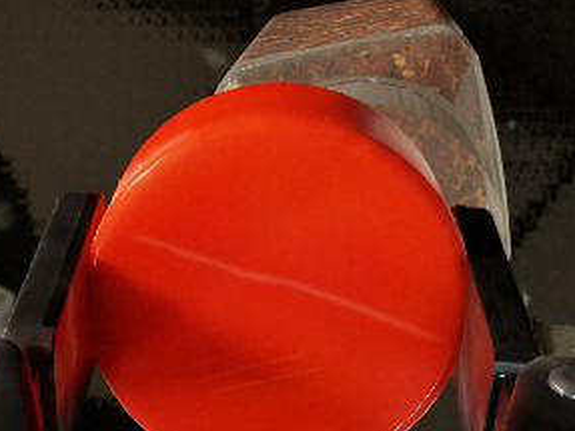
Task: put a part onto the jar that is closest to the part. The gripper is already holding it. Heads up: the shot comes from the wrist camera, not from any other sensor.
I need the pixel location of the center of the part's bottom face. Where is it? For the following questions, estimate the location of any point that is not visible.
(278, 247)
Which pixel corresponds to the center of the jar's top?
(361, 241)
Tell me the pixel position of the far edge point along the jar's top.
(343, 371)
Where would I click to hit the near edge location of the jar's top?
(380, 103)
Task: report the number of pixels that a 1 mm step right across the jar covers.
5.6
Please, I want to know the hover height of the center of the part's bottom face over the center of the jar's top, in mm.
14.5 mm
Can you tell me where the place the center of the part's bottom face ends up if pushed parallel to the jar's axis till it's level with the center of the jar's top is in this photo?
(286, 218)
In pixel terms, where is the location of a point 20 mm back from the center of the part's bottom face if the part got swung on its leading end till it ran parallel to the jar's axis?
(266, 297)
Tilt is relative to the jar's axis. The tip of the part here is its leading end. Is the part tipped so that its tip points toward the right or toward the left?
Its tip points toward the left.
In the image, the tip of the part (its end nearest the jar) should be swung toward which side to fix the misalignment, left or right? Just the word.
right
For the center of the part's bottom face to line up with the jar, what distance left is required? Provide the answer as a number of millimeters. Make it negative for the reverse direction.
-13.8
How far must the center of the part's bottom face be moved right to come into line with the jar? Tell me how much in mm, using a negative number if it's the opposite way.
+13.8
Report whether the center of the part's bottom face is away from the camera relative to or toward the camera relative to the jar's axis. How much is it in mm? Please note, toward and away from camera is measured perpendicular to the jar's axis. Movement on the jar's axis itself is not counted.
toward, 2.3 mm
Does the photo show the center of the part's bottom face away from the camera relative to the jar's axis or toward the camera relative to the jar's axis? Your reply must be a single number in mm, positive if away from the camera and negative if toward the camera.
-2.3
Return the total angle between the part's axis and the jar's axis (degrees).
4.6 deg
